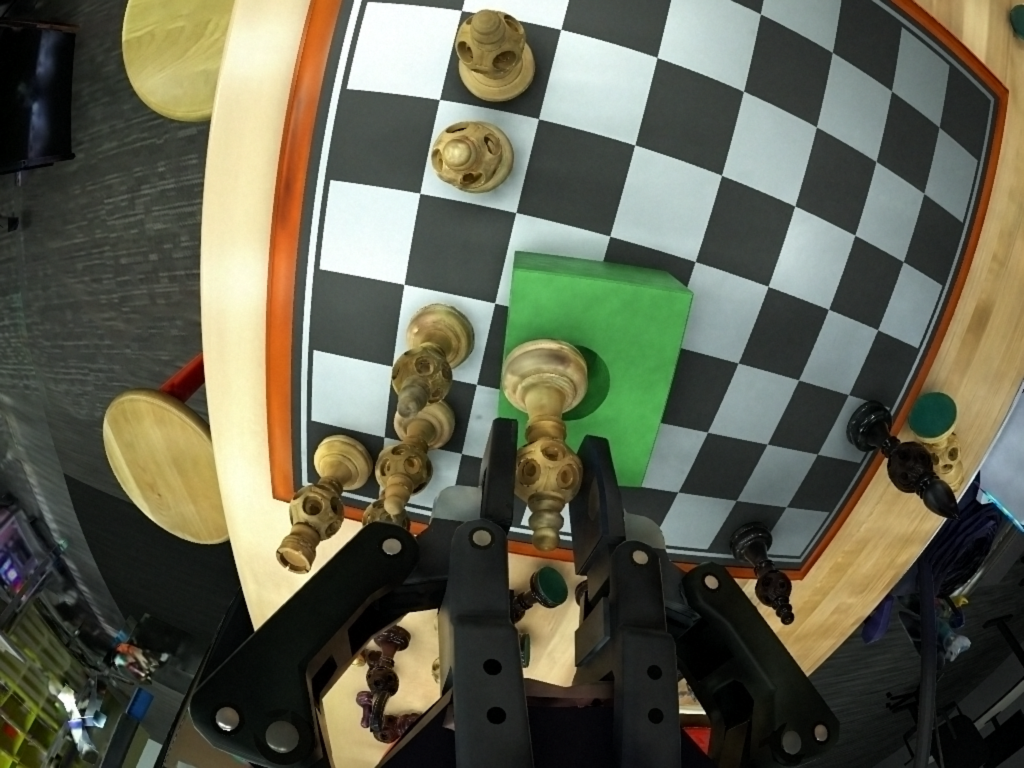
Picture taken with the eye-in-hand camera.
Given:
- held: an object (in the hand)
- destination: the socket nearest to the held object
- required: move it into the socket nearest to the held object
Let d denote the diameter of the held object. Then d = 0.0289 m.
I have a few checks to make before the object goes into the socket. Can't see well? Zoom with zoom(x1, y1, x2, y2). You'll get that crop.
zoom(380, 220, 770, 610)
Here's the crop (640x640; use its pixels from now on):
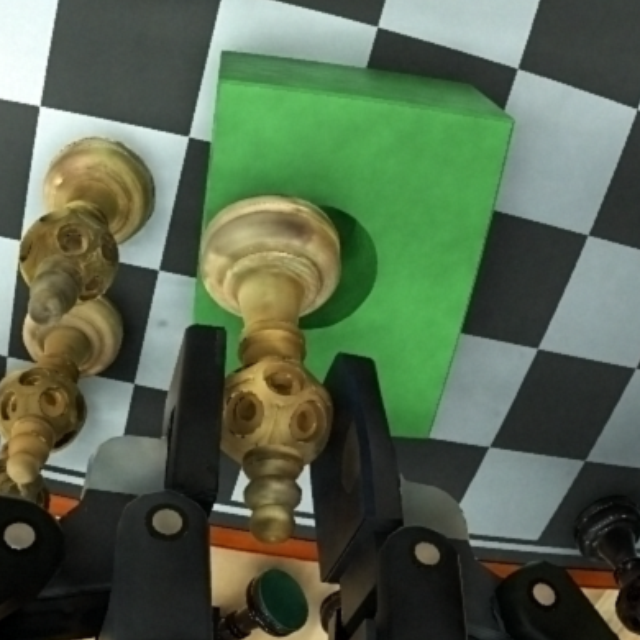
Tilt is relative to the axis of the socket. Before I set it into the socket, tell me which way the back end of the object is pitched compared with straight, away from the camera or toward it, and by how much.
Away from the camera by 19°
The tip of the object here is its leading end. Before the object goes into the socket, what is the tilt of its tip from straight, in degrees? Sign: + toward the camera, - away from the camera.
+19°
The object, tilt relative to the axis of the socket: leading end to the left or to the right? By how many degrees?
Right, 4 degrees
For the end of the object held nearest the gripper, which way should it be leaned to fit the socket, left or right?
right
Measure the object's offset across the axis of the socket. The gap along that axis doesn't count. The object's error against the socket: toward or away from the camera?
Toward
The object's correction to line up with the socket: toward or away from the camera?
Away
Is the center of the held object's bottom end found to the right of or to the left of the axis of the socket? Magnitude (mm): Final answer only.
Left, 7.2 mm
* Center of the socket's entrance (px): (308, 269)
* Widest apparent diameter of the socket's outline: 139 px
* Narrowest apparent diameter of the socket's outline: 124 px
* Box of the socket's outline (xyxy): [238, 204, 376, 329]
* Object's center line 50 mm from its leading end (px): (275, 449)
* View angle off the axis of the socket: 27 degrees
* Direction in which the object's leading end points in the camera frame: [0.03, -0.71, 0.70]
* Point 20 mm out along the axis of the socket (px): (317, 312)
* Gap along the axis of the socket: 8.8 mm
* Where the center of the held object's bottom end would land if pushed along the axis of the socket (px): (269, 227)
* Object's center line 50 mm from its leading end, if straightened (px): (285, 376)
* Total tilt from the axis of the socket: 20 degrees
